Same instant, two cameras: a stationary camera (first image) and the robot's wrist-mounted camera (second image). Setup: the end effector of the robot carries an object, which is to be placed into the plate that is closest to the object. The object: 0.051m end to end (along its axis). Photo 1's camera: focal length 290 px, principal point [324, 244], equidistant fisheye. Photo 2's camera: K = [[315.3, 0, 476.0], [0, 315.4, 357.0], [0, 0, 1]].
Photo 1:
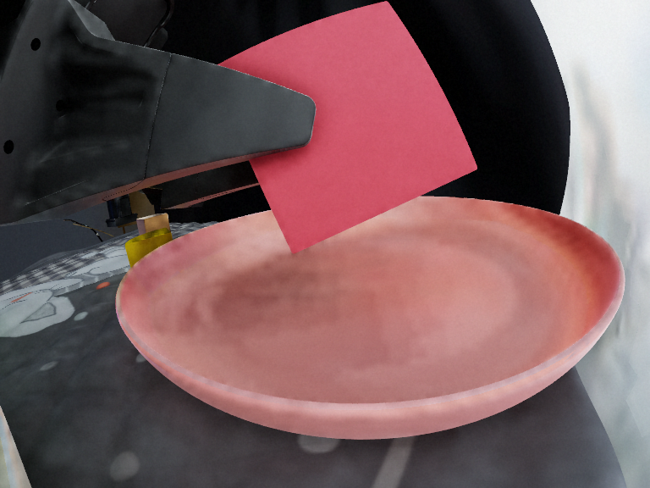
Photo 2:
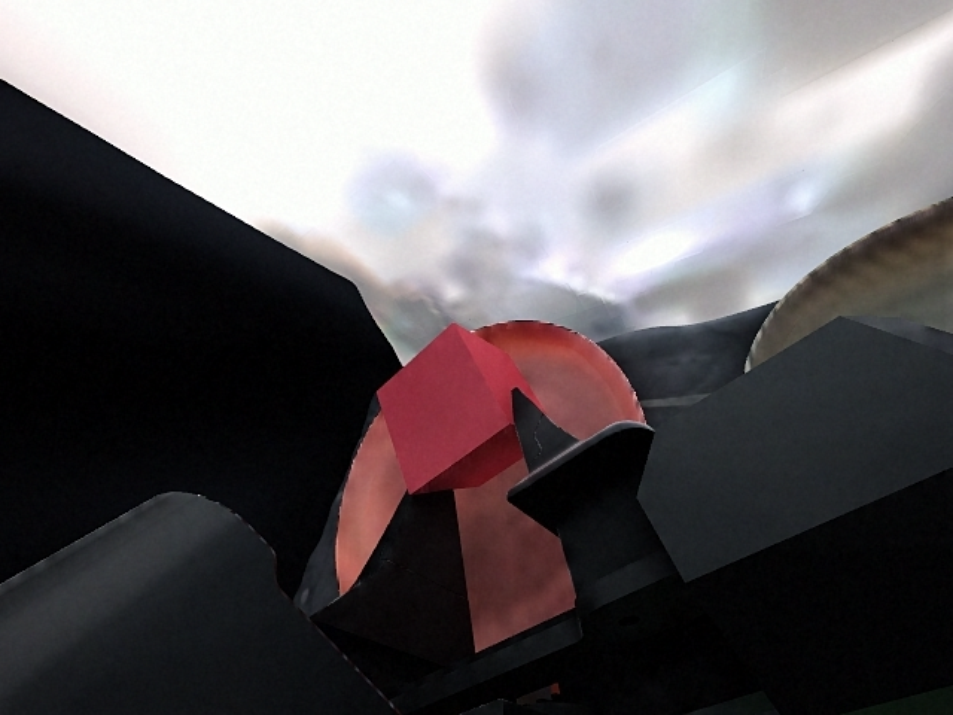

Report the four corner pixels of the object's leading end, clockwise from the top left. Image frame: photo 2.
[443, 406], [509, 353], [559, 433], [479, 487]
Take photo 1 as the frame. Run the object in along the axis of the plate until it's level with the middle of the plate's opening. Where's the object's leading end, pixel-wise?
[376, 246]
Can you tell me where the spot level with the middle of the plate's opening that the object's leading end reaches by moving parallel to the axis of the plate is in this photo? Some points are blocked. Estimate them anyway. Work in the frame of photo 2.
[506, 428]
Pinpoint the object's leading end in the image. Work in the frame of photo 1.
[373, 207]
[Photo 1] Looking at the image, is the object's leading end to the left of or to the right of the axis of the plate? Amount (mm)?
2.8 mm right
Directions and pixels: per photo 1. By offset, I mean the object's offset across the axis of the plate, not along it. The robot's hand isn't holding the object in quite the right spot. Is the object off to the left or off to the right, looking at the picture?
It's off to the right.
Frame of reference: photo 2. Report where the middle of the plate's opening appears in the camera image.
[458, 453]
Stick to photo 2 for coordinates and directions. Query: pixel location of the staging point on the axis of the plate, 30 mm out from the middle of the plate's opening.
[424, 432]
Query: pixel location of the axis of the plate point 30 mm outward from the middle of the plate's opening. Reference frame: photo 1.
[361, 154]
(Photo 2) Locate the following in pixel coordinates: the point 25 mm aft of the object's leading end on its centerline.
[468, 412]
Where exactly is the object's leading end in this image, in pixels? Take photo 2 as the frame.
[494, 418]
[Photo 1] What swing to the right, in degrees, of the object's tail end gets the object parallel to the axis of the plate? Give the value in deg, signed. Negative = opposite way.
20
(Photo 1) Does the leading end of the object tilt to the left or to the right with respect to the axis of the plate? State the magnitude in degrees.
20 deg right
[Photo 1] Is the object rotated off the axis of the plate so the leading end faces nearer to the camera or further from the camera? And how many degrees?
4 deg nearer
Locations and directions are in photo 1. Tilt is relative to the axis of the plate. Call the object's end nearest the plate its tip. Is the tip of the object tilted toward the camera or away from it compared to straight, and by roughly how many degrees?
Toward the camera, 4°
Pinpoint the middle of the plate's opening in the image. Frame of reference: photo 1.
[367, 225]
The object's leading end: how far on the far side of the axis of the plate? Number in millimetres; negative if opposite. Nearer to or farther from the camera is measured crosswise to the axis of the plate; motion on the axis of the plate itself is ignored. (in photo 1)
-32.6
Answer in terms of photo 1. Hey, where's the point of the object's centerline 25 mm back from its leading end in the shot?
[339, 134]
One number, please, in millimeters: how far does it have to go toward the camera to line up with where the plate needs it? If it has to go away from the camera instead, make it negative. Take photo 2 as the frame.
-18.8 mm
